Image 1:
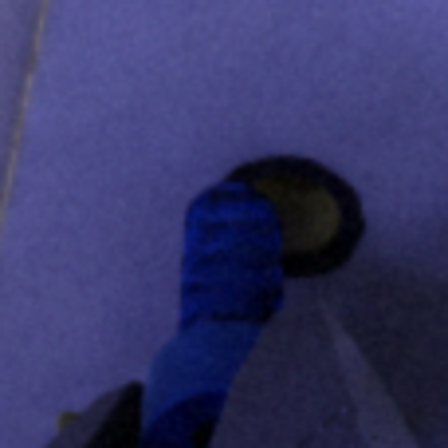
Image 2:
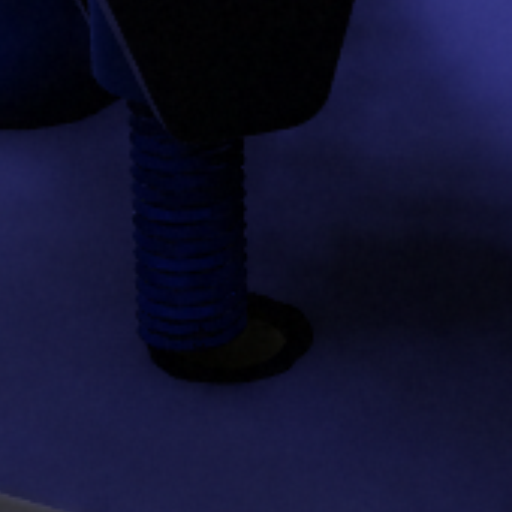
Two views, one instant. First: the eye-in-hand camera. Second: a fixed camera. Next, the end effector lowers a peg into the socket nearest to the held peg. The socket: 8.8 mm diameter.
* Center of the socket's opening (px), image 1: [288, 217]
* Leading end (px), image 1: [233, 223]
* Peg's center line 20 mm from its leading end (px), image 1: [229, 382]
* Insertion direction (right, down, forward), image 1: [0.13, -0.47, 0.87]
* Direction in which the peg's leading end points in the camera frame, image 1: [0.04, -0.46, 0.89]
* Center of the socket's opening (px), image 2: [228, 336]
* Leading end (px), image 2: [192, 328]
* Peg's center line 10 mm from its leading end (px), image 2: [188, 206]
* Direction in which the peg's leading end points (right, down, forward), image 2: [0.02, 0.88, 0.47]
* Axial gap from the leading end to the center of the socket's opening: 3 mm
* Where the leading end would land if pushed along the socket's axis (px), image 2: [194, 365]
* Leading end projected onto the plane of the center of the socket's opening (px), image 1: [237, 198]

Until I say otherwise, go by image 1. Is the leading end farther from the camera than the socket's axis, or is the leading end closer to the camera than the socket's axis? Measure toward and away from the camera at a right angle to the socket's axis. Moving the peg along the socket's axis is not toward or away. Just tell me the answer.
Closer

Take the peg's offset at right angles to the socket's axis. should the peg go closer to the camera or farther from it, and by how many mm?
farther from the camera, 1 mm
